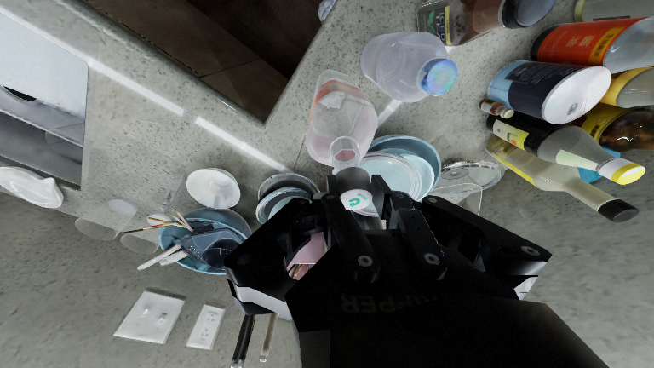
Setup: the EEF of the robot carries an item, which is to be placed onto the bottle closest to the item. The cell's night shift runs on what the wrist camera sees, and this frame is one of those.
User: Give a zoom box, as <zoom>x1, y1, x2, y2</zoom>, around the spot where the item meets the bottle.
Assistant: <zoom>290, 120, 390, 220</zoom>
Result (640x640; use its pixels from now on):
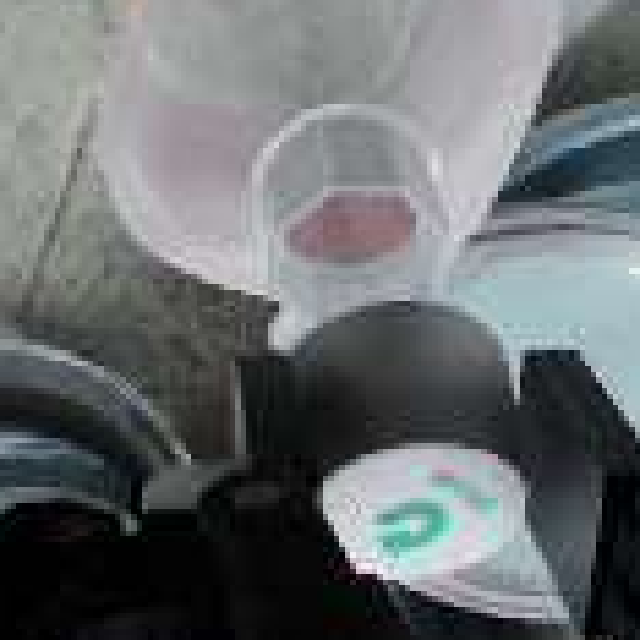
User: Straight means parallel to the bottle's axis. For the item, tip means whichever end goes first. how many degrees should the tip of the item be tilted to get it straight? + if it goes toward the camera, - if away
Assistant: -13°
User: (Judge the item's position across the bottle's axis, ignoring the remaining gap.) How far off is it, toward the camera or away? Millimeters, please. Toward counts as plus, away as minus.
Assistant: -8 mm
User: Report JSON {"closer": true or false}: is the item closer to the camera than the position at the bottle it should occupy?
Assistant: {"closer": false}
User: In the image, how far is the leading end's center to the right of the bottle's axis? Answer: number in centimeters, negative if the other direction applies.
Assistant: 0.1
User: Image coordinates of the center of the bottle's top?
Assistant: [359, 264]
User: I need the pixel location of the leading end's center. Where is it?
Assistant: [389, 383]
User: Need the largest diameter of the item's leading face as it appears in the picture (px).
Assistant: 235 px
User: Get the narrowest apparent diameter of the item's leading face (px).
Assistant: 156 px
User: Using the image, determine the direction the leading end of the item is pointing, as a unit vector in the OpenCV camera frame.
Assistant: [-0.04, -0.75, 0.66]
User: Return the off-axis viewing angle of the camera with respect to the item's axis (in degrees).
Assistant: 48°
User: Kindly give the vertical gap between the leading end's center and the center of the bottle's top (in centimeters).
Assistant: 2.0 cm
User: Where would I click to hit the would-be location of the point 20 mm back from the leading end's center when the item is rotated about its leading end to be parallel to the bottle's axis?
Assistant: [408, 472]
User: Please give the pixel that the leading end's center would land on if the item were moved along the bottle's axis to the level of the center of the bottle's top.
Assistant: [374, 308]
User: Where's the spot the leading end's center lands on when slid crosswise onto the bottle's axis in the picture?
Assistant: [373, 337]
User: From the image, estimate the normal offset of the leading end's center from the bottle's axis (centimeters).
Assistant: 0.8 cm
